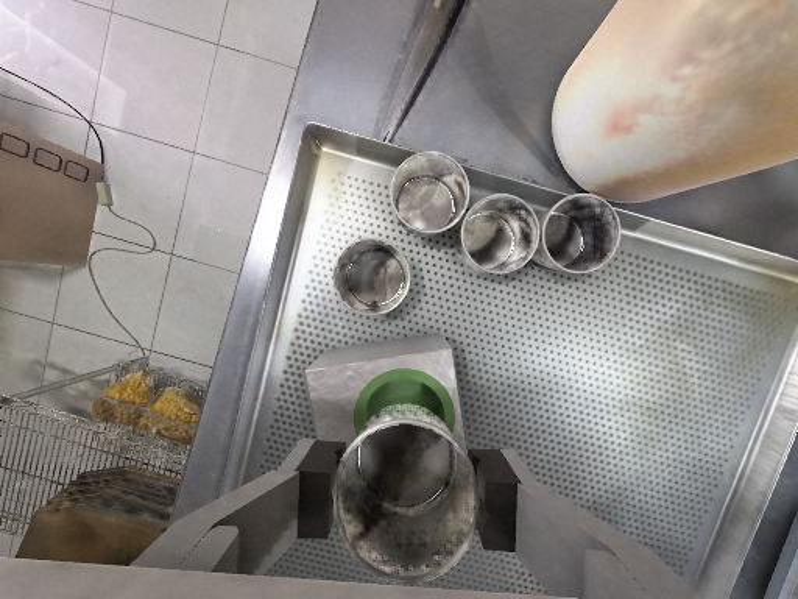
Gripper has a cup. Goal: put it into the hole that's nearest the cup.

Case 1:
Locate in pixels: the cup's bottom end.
(405, 455)

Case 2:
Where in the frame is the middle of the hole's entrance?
(404, 418)

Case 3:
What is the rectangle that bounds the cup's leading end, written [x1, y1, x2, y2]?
[355, 402, 455, 510]

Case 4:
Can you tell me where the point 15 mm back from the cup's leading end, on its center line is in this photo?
(405, 479)

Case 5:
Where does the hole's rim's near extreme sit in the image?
(402, 378)

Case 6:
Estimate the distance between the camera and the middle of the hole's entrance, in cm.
13.4 cm

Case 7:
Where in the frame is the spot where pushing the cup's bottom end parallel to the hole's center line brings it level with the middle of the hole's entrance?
(403, 413)

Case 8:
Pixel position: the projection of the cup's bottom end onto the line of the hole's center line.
(406, 460)

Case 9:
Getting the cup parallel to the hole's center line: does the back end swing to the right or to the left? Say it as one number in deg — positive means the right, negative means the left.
1

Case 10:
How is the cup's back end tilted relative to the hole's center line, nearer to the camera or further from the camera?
nearer

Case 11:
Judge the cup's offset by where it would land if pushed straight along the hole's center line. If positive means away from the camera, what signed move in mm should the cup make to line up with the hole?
+2.4 mm

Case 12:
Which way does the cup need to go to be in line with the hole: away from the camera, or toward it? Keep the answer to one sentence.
It needs to go away from the camera.
